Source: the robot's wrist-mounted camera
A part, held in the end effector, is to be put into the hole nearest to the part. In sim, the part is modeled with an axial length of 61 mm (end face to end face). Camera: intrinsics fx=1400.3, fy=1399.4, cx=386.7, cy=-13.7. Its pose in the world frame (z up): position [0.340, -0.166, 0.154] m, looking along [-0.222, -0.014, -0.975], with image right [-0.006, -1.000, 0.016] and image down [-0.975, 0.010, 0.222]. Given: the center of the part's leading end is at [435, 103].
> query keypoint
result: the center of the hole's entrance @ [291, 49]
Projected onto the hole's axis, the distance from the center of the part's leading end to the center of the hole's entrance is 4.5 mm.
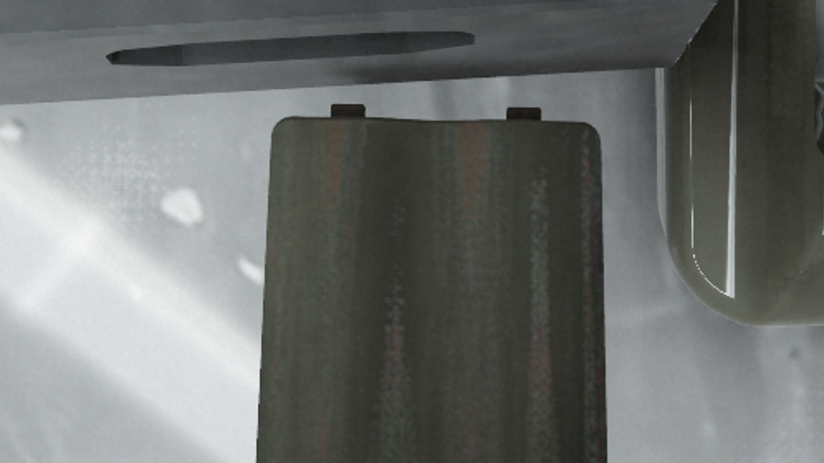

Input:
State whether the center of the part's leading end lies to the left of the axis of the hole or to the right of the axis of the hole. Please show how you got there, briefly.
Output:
Leading end at [435, 103], hole at [291, 49]
Gap along the axis ≈ 4.5 mm
Pushed straight in, it lands at [432, 46]
Its miss has a component of 140.9 px to the right
Scale that way ≈ 13.2 px/mm
Offset = 140.9 / 13.2 = 10.7 mm
So: right
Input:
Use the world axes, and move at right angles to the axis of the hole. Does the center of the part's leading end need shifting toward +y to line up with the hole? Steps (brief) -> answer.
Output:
Move to the right ≈ -10.7 mm, along [0.04, -1.00, -0.01]
Move away from the viewer ≈ -1.1 mm, along [-0.51, -0.01, -0.86]
y: -10.7 × -1.0 + -1.1 × -0.01 = 10.7 mm
So: yes
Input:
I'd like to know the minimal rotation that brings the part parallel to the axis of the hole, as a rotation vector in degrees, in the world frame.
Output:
[2, 1, 4]
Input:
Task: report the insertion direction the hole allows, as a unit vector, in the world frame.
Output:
[0.86, 0.04, -0.51]
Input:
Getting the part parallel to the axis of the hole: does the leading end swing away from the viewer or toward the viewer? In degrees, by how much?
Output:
away, 1°
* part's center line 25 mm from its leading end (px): [431, 453]
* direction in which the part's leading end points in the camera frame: [0.02, -0.96, 0.28]
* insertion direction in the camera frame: [-0.05, -0.95, 0.31]
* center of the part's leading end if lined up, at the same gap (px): [293, 107]
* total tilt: 5°
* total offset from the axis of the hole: 10.7 mm
